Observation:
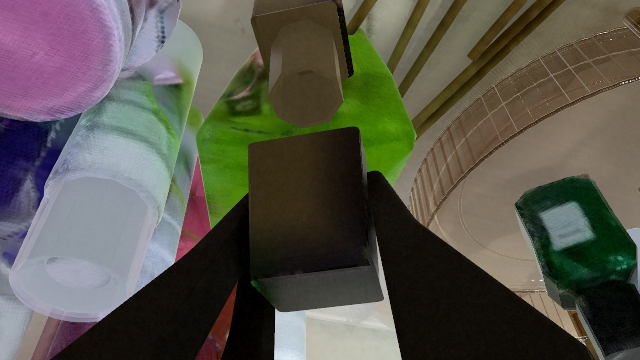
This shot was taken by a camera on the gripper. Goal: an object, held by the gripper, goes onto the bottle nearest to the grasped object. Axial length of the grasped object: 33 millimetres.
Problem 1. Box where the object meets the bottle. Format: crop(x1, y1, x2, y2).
crop(120, 0, 430, 310)
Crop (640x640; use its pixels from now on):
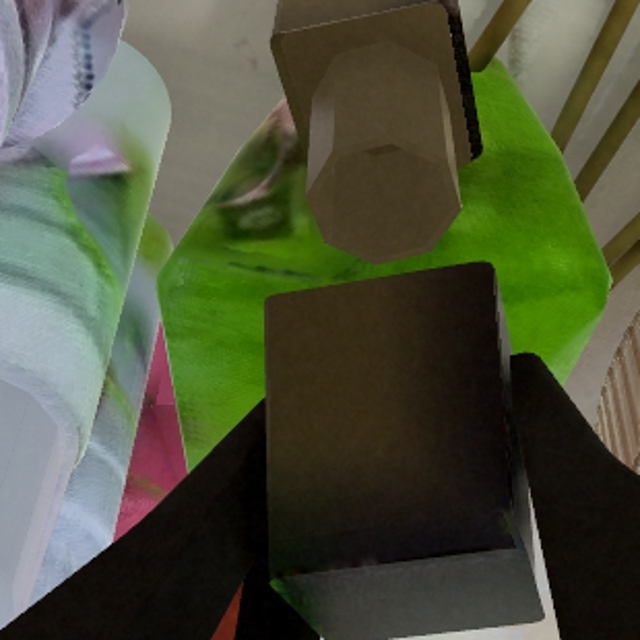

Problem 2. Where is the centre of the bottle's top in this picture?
[384, 203]

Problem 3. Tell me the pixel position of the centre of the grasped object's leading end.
[401, 347]

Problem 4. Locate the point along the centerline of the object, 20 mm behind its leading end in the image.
[410, 491]

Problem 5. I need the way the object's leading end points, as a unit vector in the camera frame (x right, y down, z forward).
[-0.06, -0.86, 0.51]

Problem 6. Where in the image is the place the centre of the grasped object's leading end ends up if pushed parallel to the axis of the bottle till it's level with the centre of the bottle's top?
[394, 204]

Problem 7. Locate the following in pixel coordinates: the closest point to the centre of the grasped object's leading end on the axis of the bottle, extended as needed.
[388, 346]

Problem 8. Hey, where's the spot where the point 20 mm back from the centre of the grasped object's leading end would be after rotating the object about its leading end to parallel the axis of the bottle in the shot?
[406, 466]

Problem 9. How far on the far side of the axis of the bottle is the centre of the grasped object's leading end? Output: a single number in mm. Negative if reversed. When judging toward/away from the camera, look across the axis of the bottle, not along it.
0

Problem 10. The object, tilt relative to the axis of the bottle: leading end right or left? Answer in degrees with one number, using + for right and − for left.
-0.9

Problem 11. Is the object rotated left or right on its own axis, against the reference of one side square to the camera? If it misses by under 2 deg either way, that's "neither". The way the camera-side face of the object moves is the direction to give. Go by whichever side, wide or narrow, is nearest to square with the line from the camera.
Left

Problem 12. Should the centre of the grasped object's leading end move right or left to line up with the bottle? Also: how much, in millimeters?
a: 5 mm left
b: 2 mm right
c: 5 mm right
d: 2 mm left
d

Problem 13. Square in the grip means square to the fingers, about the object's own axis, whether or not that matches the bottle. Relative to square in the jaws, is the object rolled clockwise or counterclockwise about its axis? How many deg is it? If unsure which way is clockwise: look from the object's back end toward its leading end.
0.4 deg clockwise

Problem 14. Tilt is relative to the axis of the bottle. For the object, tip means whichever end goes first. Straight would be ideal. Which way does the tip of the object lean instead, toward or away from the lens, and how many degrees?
Toward the lens, 15.1°

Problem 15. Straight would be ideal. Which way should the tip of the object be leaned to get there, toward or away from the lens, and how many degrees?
Away from the lens, 15.1°
